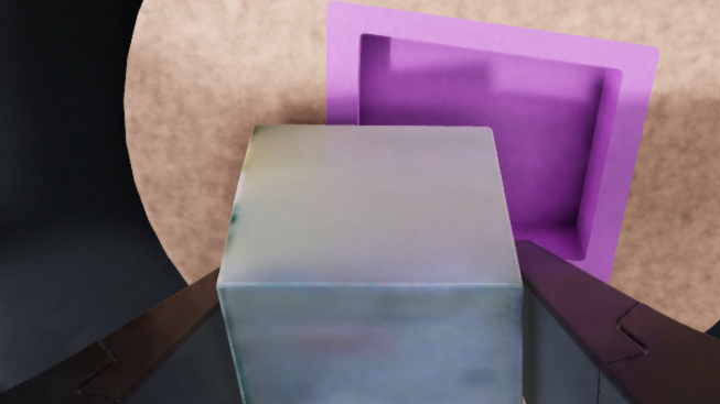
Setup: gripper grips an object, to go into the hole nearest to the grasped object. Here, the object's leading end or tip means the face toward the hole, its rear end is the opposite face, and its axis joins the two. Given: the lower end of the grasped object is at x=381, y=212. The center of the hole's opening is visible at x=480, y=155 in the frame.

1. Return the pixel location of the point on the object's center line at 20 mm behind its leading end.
x=380, y=283
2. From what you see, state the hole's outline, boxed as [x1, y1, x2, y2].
[343, 34, 632, 261]
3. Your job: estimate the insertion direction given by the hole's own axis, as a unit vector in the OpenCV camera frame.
[-0.02, -0.55, 0.83]
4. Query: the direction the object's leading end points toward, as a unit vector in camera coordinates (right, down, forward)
[-0.03, -0.55, 0.83]
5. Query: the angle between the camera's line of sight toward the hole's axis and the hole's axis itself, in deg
29
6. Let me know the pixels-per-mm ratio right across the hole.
6.1
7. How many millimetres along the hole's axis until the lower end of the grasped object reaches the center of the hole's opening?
3.9 mm
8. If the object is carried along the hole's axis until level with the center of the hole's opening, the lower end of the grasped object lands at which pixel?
x=381, y=200
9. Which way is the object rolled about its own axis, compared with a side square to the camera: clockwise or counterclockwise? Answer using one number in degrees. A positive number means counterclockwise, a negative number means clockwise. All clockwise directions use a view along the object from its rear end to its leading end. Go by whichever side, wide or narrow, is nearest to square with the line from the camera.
3
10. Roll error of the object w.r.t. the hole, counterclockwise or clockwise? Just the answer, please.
counterclockwise
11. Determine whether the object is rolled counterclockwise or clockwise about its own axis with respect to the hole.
counterclockwise
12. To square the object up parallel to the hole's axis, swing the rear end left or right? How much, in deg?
1° left
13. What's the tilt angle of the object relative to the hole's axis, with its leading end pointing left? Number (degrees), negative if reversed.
1
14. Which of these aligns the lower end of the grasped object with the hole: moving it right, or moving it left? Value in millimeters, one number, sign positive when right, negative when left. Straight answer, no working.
16.9
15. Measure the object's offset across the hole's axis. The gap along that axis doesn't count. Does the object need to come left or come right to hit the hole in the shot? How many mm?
Right, 16.9 mm
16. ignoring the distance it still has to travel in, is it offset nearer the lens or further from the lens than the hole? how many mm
further from the lens, 7.8 mm
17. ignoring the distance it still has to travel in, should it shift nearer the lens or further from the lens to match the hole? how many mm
nearer the lens, 7.8 mm
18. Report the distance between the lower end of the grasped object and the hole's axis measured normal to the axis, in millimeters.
18.6
